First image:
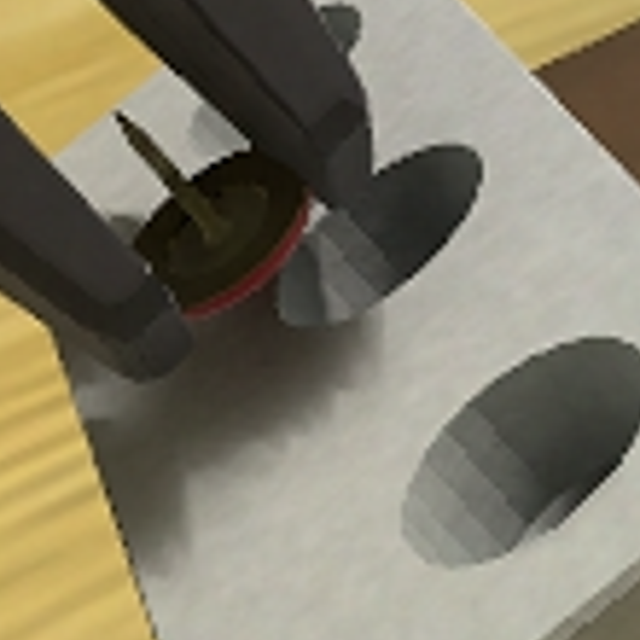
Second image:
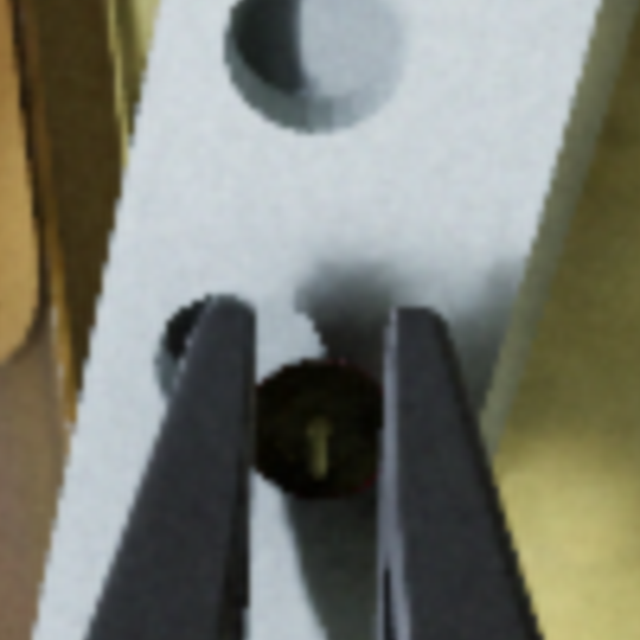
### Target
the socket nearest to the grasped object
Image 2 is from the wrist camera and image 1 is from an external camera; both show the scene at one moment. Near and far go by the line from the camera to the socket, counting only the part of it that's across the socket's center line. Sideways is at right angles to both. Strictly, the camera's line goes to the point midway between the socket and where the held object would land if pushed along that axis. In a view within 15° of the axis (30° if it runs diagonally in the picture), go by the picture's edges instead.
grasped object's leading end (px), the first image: x=242, y=260
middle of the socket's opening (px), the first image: x=378, y=233
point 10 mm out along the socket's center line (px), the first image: x=254, y=88
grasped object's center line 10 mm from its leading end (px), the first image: x=124, y=122
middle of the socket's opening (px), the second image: x=241, y=368
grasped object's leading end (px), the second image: x=318, y=417
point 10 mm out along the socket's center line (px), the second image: x=235, y=440
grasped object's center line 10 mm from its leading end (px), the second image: x=318, y=474
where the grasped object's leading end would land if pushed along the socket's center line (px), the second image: x=319, y=395
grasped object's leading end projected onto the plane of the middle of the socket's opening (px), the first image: x=280, y=302
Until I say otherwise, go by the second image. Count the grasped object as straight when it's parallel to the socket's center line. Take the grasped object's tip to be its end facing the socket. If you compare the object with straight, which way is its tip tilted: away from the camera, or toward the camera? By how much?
Away from the camera, 8 degrees
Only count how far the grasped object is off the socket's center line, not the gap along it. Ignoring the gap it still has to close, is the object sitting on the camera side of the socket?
No
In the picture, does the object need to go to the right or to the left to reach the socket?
It needs to go to the left.
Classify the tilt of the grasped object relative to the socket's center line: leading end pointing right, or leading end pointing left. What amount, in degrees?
0°
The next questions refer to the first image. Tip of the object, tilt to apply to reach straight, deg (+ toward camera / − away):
8°
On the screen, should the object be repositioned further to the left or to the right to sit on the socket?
It should be repositioned further to the right.
